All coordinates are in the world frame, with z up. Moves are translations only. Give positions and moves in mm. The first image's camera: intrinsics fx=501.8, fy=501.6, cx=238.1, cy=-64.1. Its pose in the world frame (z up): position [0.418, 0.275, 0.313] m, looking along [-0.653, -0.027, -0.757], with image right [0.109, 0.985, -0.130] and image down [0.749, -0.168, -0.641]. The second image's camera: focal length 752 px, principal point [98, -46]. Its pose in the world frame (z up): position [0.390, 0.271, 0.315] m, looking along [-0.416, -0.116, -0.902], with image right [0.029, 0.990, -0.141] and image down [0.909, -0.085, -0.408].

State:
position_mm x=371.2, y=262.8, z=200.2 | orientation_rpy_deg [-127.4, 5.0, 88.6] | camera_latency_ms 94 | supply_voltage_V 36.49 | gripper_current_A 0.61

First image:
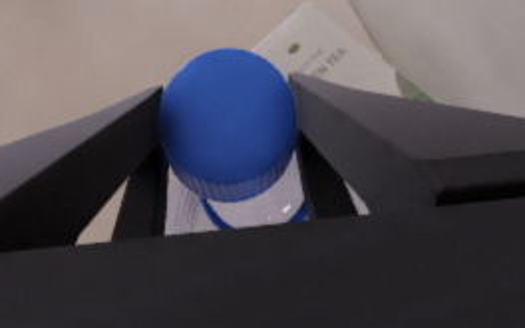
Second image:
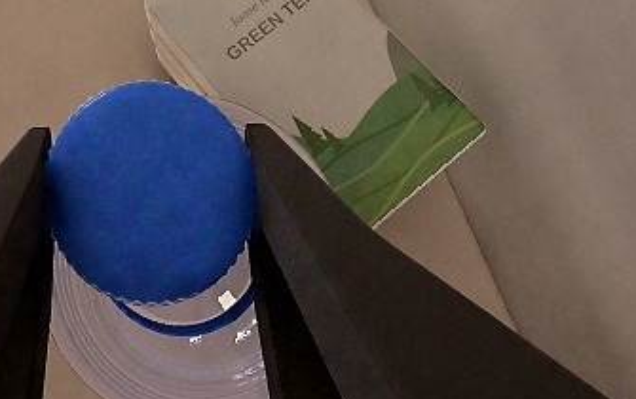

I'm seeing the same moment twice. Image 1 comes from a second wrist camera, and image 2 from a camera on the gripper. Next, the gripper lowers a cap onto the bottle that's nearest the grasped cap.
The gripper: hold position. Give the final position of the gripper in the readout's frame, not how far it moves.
x=371.2, y=262.8, z=200.2
